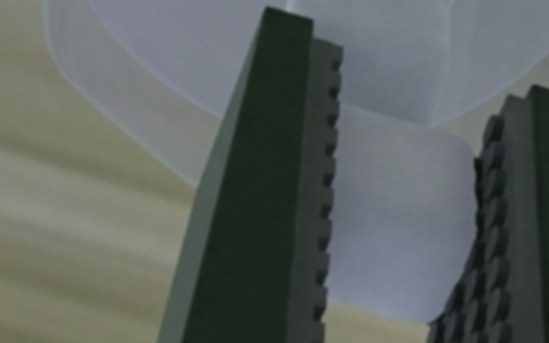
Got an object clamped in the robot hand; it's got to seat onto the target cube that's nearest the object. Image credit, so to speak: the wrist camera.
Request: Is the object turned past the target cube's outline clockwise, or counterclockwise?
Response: clockwise

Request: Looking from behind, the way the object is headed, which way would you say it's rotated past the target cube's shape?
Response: Clockwise.

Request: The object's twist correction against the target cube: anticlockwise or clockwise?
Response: The twist correction is anticlockwise.

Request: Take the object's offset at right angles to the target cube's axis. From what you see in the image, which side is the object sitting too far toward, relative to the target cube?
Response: The right

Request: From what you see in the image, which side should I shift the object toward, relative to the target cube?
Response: The left

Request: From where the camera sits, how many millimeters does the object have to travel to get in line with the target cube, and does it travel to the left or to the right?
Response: 2 mm, to the left
